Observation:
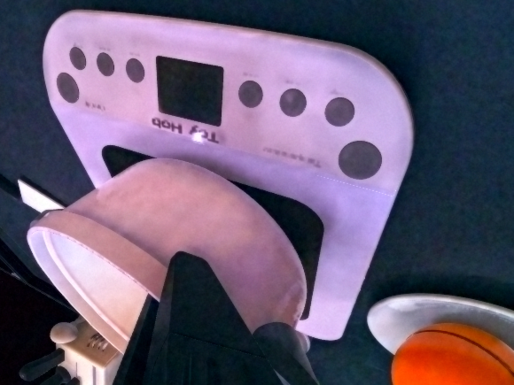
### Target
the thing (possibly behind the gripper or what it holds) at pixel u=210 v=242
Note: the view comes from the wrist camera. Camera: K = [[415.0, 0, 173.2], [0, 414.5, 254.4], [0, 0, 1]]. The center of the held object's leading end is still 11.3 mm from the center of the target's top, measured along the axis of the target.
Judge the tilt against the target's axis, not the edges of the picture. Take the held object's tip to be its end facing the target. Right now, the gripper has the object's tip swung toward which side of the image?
Right

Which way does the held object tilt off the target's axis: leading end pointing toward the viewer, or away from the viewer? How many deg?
Away, 2°

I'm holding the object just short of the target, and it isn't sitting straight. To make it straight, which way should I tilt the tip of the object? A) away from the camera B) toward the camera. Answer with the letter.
B

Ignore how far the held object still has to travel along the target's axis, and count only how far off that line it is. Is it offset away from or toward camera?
Toward

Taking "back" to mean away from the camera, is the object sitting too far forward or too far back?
too far forward

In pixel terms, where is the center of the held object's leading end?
(212, 240)

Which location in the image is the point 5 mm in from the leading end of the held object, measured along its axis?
(206, 248)

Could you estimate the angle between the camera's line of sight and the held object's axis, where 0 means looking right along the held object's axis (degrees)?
62°

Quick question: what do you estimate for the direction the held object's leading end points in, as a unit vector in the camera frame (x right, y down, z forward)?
[0.61, -0.69, 0.40]

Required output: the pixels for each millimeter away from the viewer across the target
0.8

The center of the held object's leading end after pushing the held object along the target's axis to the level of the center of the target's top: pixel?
(223, 223)

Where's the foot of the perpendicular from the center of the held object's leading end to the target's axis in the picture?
(200, 259)
